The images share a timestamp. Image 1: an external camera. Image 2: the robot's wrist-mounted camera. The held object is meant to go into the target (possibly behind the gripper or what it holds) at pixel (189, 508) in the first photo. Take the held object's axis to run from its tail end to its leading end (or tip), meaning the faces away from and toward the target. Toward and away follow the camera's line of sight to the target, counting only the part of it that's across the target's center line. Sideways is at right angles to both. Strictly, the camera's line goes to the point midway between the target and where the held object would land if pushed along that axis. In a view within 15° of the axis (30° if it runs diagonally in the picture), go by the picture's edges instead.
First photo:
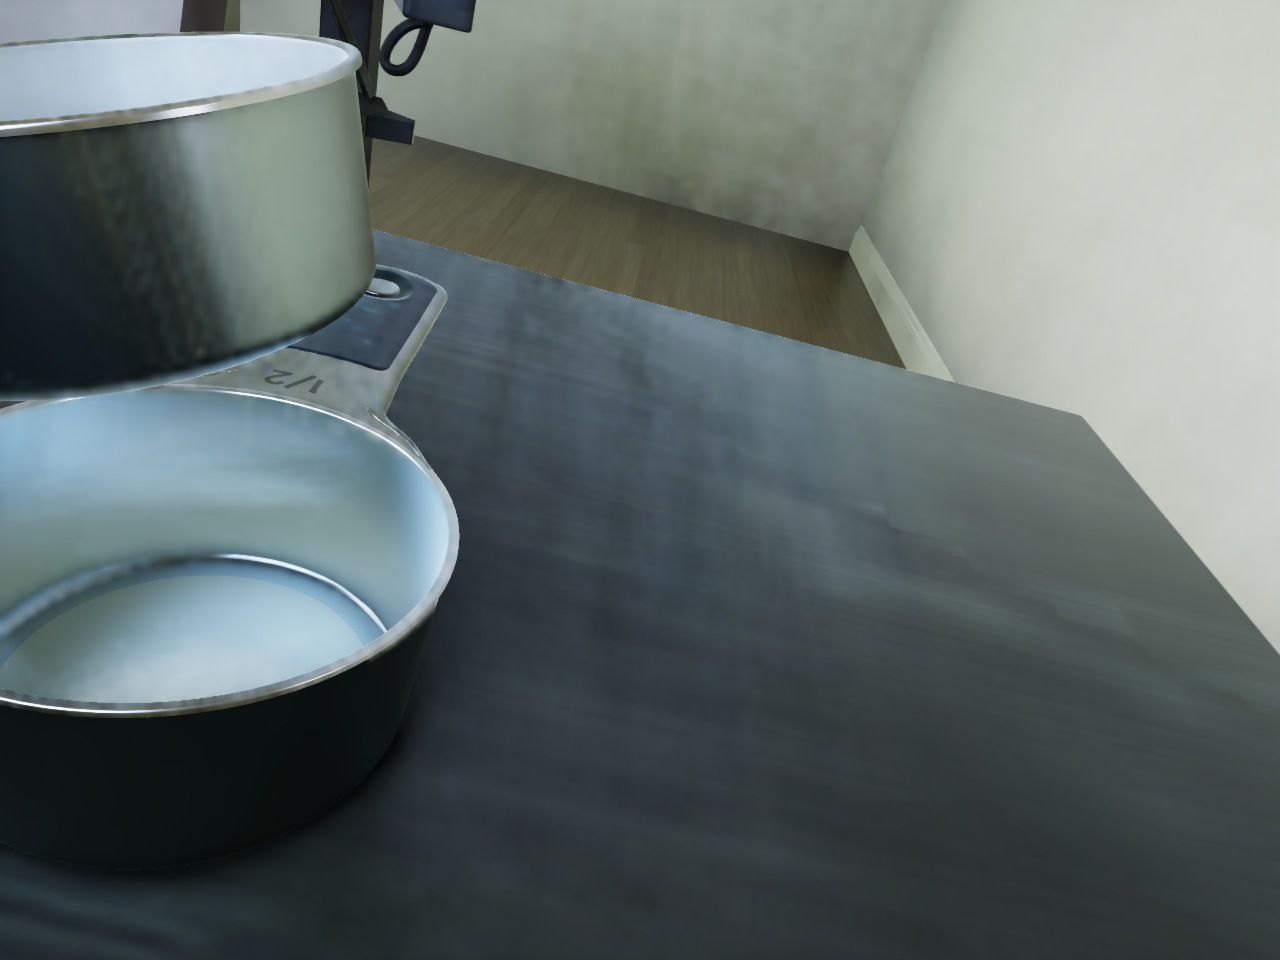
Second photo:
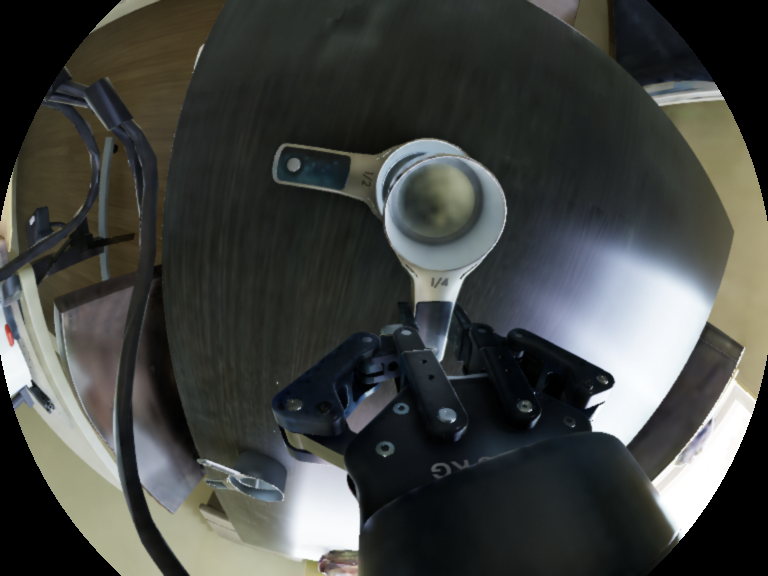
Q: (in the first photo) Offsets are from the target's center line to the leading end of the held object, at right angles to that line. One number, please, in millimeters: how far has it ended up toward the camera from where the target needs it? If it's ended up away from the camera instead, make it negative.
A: -3 mm
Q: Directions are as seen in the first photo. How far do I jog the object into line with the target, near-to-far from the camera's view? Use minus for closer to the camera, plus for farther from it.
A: -3 mm
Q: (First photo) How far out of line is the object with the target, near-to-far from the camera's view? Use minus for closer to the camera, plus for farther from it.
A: +3 mm
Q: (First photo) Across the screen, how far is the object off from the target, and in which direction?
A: 4 mm to the left
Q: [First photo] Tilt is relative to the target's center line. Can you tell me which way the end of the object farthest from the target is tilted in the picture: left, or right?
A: Left
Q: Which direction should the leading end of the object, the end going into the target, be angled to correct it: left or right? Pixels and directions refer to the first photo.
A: left
